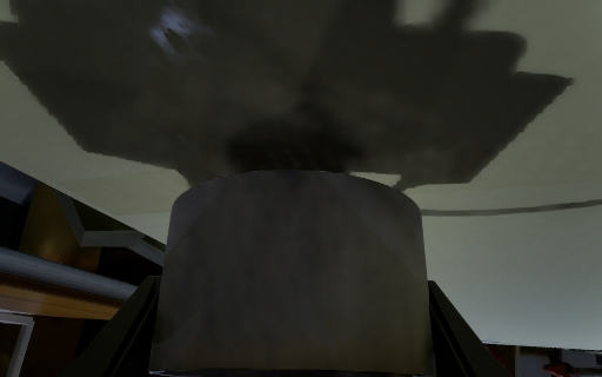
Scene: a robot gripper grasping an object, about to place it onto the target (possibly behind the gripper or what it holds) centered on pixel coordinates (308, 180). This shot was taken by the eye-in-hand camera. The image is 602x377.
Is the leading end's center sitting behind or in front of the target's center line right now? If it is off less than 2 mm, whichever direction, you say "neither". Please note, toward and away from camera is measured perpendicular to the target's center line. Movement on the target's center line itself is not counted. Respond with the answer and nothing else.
in front
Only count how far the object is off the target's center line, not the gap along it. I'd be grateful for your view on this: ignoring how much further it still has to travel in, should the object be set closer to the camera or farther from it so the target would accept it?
farther
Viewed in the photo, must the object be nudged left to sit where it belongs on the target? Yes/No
No
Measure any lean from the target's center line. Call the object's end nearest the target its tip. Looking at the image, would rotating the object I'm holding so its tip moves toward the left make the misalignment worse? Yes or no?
Yes
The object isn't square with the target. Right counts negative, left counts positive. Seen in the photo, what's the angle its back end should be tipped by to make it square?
3°
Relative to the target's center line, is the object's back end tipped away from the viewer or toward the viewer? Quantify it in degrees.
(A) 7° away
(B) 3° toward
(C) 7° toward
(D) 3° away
B
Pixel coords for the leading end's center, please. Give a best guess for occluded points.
[296, 223]
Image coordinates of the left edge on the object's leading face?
[174, 220]
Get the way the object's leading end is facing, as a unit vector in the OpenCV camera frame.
[0.02, -0.91, 0.41]
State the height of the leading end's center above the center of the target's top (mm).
18
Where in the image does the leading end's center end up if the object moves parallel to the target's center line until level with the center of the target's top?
[300, 173]
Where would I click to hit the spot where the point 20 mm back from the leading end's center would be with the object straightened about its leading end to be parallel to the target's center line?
[291, 283]
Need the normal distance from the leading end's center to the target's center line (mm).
7
